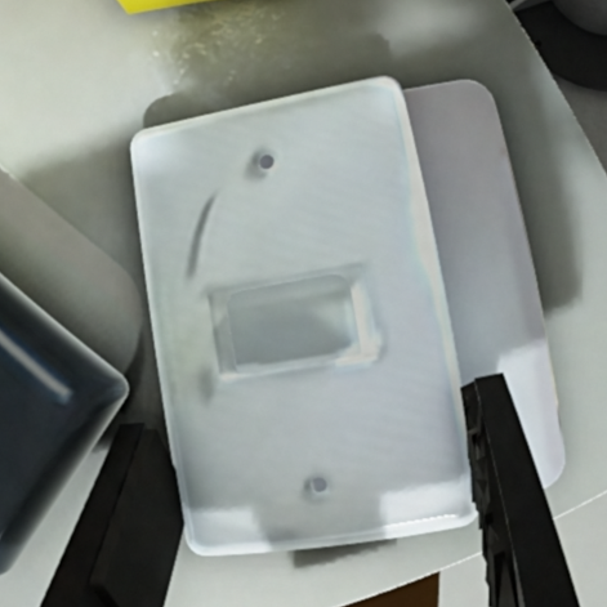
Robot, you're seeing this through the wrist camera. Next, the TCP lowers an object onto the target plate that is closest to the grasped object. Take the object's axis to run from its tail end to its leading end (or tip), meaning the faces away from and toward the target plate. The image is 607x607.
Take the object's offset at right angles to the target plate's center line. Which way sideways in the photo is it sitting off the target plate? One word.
left
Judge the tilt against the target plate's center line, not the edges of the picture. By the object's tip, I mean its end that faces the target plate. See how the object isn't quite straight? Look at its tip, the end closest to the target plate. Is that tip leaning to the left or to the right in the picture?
Right
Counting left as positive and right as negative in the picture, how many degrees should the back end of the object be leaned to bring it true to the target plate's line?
-8°
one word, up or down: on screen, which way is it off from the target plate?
down
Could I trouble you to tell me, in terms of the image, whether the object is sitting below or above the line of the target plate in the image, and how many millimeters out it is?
Below, 4 mm
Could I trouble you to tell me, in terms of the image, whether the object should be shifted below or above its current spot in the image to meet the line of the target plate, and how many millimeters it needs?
Above, 4 mm
